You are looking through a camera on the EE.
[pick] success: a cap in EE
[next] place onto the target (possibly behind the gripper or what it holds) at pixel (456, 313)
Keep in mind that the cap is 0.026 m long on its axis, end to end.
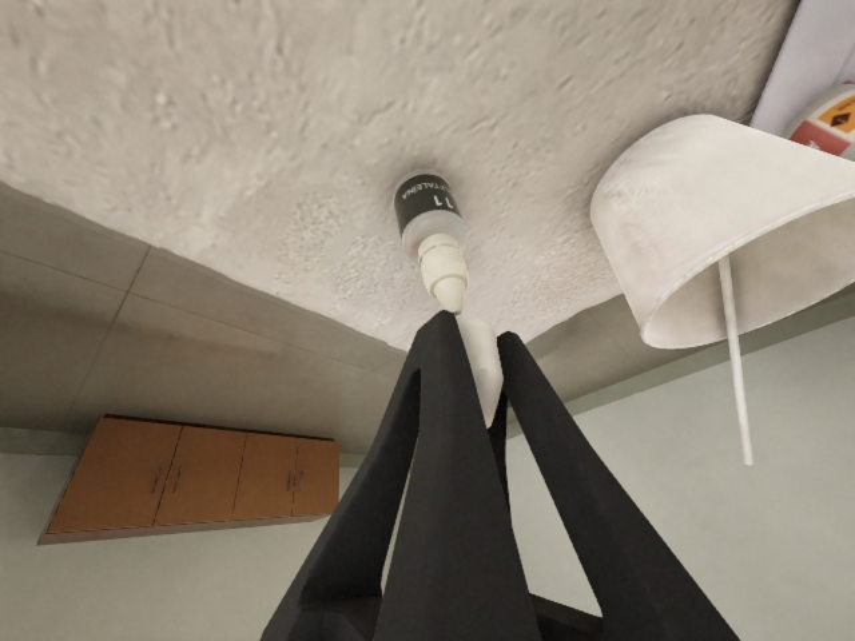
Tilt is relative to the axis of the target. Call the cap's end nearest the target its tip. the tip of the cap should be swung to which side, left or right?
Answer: left
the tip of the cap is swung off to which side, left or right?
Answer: right
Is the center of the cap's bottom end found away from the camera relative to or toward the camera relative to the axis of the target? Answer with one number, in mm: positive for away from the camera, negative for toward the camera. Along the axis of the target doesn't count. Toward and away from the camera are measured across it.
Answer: +5
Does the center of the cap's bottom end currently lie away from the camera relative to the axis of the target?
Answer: Yes
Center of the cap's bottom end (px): (460, 335)
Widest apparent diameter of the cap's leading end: 69 px
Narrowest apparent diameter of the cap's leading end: 36 px
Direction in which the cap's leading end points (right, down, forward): [-0.05, -0.82, 0.56]
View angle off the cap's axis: 59 deg
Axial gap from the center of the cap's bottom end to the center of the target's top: 4 mm
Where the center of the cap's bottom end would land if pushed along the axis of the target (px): (457, 324)
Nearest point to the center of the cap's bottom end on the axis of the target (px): (459, 325)
